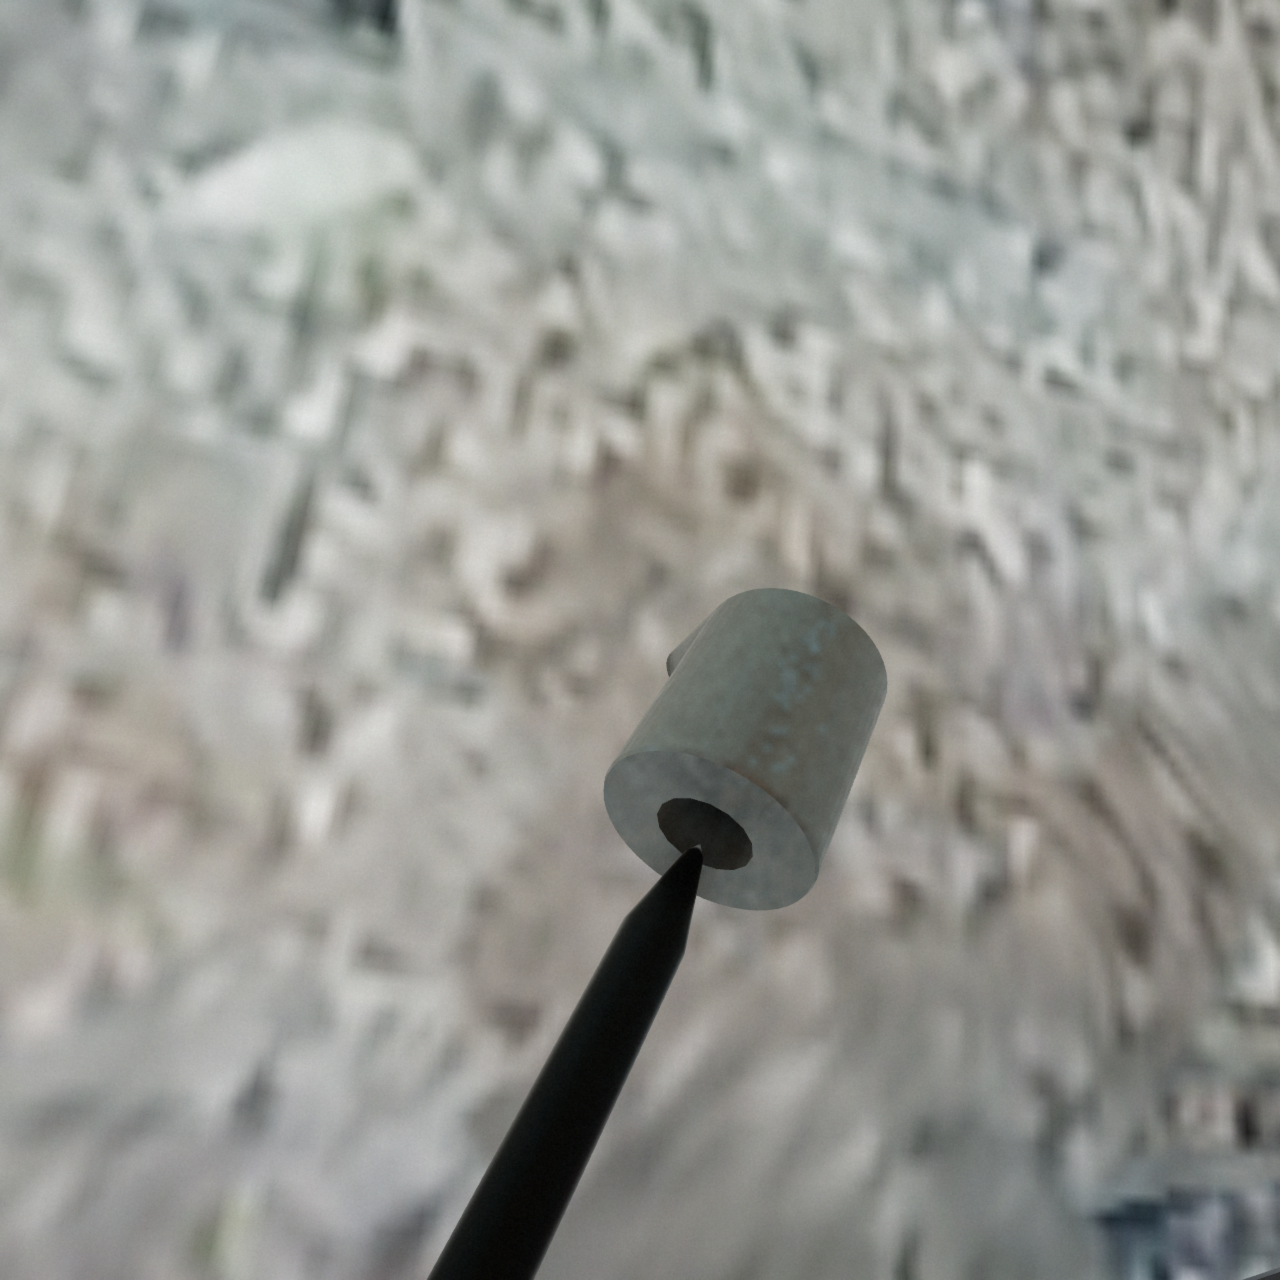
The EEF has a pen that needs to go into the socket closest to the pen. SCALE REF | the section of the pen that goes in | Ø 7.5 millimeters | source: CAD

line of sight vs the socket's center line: 57 deg
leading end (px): (700, 843)
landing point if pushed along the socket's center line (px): (701, 841)
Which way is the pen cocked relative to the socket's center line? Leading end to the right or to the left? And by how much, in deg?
0 deg
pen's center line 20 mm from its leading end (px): (628, 986)
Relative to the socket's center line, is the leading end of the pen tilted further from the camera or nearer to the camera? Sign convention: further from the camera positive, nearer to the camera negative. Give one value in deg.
4
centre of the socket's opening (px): (704, 834)
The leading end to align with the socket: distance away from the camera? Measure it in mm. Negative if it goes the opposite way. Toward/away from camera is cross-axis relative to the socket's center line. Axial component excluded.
-1.6
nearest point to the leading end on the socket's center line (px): (702, 837)
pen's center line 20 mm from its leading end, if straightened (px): (624, 990)
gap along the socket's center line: 0.4 mm
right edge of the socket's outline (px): (750, 860)
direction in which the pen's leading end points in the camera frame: [0.42, -0.56, 0.71]
